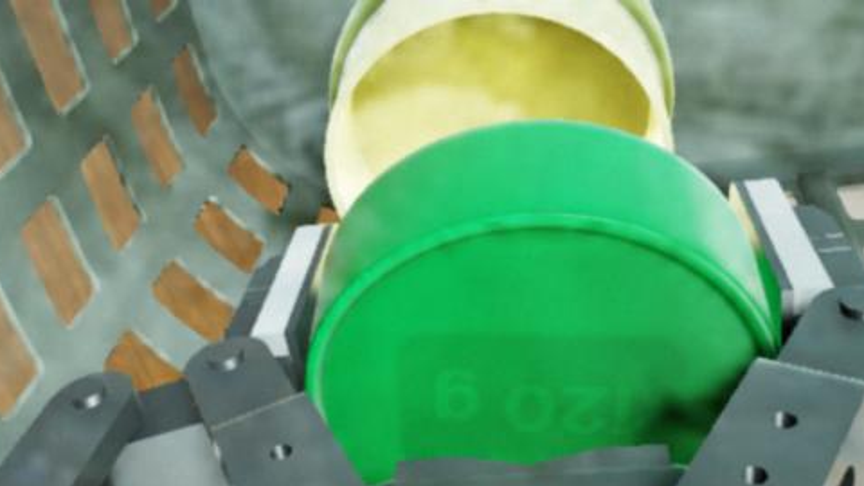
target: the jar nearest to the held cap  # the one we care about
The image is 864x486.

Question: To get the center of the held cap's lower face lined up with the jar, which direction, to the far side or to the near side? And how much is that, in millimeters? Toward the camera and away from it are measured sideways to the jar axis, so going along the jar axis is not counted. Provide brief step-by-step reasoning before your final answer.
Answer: Leading end at (534,309), jar at (496,170)
Gap along the axis ≈ 27.4 mm
Pushed straight on, it lands at (532,217)
Its miss has a component of 47.3 px to the far side
Scale that way ≈ 4.78 px/mm
Offset = 47.3 / 4.78 = 9.9 mm
Answer: 9.9 mm to the near side
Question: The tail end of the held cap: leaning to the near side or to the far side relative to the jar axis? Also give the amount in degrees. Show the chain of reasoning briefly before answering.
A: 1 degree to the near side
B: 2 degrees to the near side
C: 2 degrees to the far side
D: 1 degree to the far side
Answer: If it were straight, the held cap would be seen about 38° from end-on
It's seen about 39° from end-on
Its tail end leans 39 - 38 = 1° to the far side, so its leading end points to the near side
Answer: D
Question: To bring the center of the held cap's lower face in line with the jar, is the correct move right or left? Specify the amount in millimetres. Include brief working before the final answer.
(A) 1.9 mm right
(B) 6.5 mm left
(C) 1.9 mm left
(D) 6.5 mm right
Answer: Leading end at (534,309), jar at (496,170)
Gap along the axis ≈ 27.4 mm
Pushed straight on, it lands at (532,217)
Its miss has a component of 36.4 px right
Scale that way ≈ 5.58 px/mm
Offset = 36.4 / 5.58 = 6.5 mm
Answer: B
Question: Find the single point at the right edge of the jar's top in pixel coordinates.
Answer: (674,170)
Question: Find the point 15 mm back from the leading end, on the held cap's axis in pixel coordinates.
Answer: (536,374)
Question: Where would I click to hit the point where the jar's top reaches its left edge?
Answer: (324,171)
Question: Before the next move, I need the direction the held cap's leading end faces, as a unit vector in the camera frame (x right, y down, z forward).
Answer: [0.07, -0.59, 0.80]
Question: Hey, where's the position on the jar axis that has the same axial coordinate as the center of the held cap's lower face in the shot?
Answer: (493,258)
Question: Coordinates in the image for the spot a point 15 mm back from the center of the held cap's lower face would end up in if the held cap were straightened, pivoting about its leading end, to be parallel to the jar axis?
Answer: (536,372)
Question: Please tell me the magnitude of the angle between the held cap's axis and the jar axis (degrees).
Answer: 2
